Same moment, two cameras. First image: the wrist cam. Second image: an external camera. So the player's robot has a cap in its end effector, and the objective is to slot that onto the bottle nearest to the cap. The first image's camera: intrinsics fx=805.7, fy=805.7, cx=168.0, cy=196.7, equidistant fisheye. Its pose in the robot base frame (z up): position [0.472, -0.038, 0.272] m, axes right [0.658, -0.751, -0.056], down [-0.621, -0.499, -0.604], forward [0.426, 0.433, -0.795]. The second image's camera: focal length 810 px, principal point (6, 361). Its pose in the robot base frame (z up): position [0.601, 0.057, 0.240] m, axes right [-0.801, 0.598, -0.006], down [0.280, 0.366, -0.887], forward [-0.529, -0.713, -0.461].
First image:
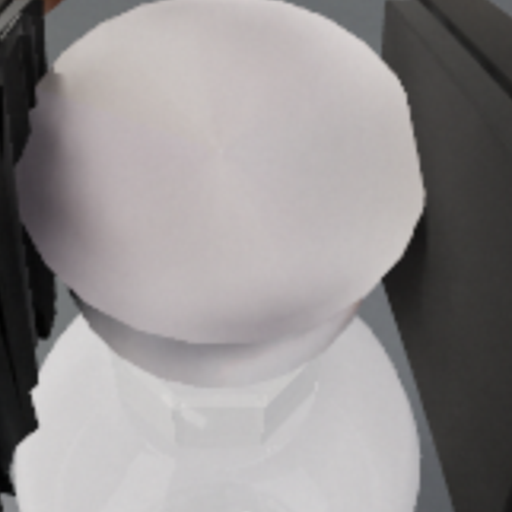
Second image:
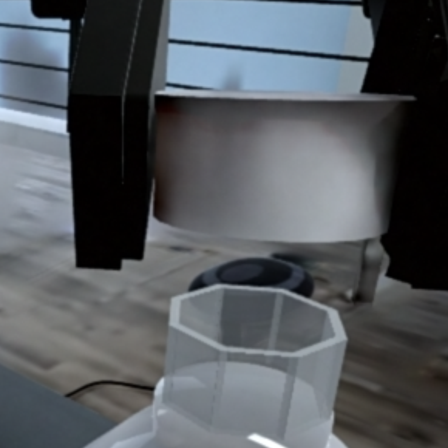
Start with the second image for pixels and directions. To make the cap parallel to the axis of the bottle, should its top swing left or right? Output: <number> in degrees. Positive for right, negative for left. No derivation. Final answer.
+1
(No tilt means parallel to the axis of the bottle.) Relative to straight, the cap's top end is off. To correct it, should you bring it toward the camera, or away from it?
toward
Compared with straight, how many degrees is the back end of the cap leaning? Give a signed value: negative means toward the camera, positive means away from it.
+7°
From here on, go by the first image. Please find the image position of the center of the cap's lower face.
(218, 236)
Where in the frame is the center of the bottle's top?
(216, 308)
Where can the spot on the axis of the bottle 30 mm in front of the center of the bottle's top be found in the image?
(213, 135)
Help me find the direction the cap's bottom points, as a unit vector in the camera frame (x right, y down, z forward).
[0.05, 0.50, 0.87]
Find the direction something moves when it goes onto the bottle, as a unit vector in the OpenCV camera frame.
[0.06, 0.60, 0.79]
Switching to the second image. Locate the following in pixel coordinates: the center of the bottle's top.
(254, 317)
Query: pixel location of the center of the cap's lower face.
(266, 218)
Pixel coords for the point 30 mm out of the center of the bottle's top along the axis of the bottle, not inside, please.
(285, 108)
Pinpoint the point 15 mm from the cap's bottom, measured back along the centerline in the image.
(279, 106)
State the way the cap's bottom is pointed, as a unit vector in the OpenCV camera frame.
[-0.01, 0.94, 0.35]
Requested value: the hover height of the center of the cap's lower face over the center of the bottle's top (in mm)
15.0 mm
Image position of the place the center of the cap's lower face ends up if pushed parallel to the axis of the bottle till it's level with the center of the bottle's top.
(251, 316)
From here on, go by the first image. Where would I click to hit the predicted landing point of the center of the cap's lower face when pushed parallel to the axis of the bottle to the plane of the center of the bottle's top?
(219, 309)
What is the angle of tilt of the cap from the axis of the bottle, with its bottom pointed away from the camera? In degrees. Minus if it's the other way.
+7
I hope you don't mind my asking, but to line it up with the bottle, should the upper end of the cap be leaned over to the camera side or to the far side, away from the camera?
Far side
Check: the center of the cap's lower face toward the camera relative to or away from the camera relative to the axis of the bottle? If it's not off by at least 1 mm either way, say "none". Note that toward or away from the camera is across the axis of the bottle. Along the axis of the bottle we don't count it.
none
